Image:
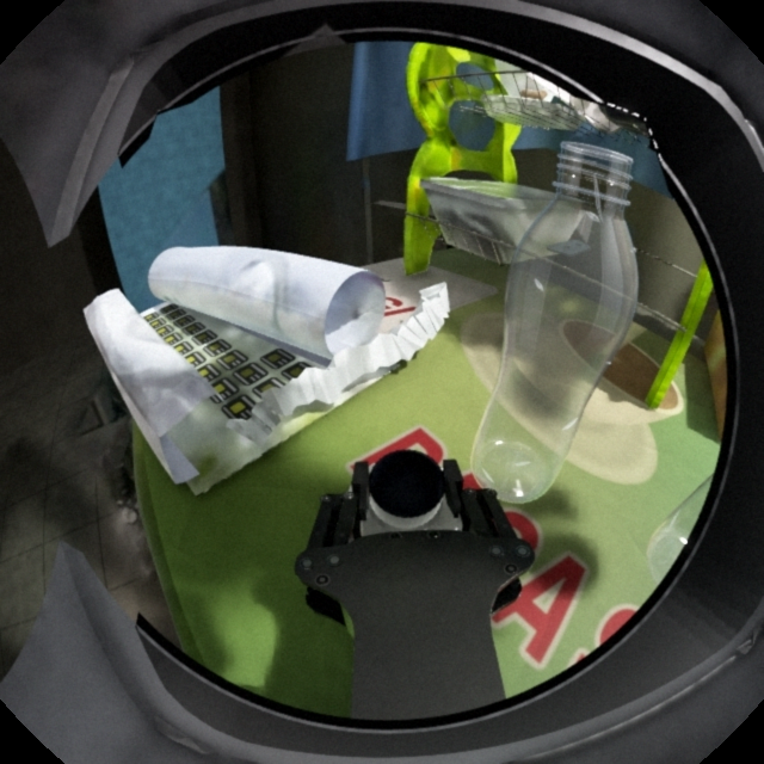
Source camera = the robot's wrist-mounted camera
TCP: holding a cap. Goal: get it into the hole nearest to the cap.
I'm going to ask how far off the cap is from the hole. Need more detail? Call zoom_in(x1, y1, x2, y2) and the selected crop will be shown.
zoom_in(340, 440, 470, 570)
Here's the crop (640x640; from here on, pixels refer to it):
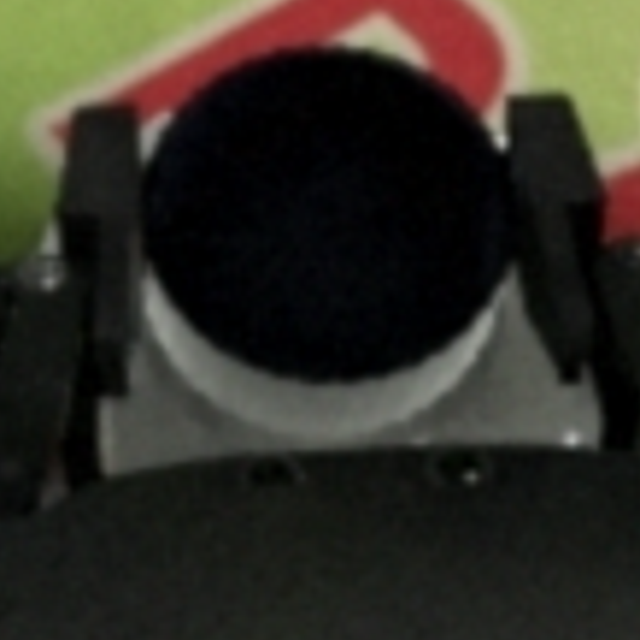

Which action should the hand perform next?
Swing the cap's upper end 10° away from the viewer, pivoting on its bottom. Then slide it straight in.
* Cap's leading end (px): [320, 276]
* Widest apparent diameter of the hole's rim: 372 px
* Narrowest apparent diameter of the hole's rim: 310 px
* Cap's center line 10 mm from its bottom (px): [325, 239]
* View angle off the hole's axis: 32°
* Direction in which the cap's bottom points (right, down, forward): [0.01, 0.68, 0.74]
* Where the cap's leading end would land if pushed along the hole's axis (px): [317, 303]
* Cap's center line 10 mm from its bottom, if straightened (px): [324, 226]
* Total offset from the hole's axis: 1 mm
